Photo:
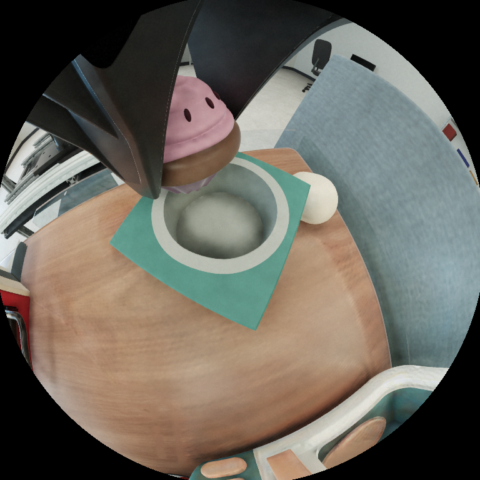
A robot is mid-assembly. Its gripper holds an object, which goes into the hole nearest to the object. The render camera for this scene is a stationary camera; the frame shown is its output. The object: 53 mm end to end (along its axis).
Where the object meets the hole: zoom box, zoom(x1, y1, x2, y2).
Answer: zoom(60, 80, 290, 310)
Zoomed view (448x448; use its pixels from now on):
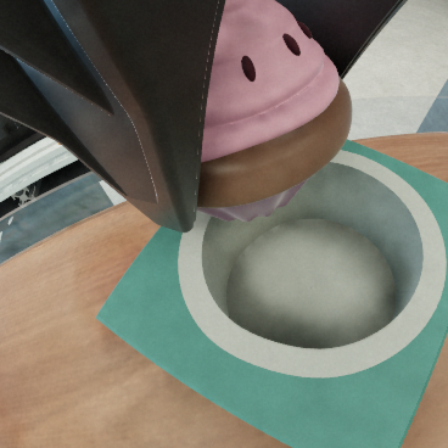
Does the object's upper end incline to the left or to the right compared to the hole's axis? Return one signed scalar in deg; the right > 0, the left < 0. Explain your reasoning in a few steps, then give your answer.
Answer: Leading end at (250, 185)
30 mm back along its center line: (229, 92)
If it were straight, that would be at (235, 92)
The difference has a component of 6.6 px to the left
At about 4.75 px/mm, that's 6.6 / 4.75 = 1.4 mm
Its upper end leans asin(1.4 / 30) = 3° that way, so its leading end points to the right
=> -3
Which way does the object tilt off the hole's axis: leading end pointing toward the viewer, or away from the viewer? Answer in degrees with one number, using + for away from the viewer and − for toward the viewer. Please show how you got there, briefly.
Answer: Leading end at (250, 185)
30 mm back along its center line: (229, 92)
If it were straight, that would be at (235, 92)
The difference has a component of 1.1 px away from the viewer
At about 2.29 px/mm, that's 1.1 / 2.29 = 0.5 mm
Its upper end leans asin(0.5 / 30) = 1° that way, so its leading end points toward the viewer
=> -1
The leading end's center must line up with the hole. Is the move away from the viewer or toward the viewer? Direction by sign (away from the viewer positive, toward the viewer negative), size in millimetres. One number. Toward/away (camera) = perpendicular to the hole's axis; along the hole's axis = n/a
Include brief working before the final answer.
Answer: Leading end at (250, 185), hole at (312, 238)
Gap along the axis ≈ 2.7 mm
Pushed straight in, it lands at (251, 191)
Its miss has a component of 52.9 px away from the viewer
Scale that way ≈ 2.91 px/mm
Offset = 52.9 / 2.91 = 18.2 mm
=> -18.2
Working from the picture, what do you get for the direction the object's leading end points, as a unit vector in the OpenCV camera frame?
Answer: [-0.07, 0.37, 0.93]
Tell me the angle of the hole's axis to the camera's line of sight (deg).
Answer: 34
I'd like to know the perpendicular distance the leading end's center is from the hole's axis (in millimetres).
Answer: 23.6
